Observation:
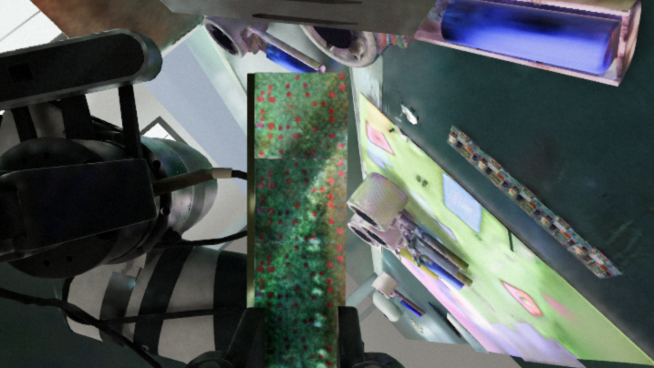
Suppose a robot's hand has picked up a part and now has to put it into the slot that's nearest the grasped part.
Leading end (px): (297, 73)
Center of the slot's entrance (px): (304, 20)
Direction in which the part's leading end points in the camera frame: [0.01, -1.00, -0.06]
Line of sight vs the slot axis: 74 degrees
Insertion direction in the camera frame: [0.11, -0.99, -0.04]
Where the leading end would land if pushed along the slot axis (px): (302, 22)
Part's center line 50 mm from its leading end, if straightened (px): (281, 222)
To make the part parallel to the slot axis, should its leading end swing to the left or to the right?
Right
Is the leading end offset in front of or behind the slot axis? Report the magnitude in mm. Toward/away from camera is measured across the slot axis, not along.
Behind, 3.0 mm
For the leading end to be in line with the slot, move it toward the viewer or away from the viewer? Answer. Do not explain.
Toward
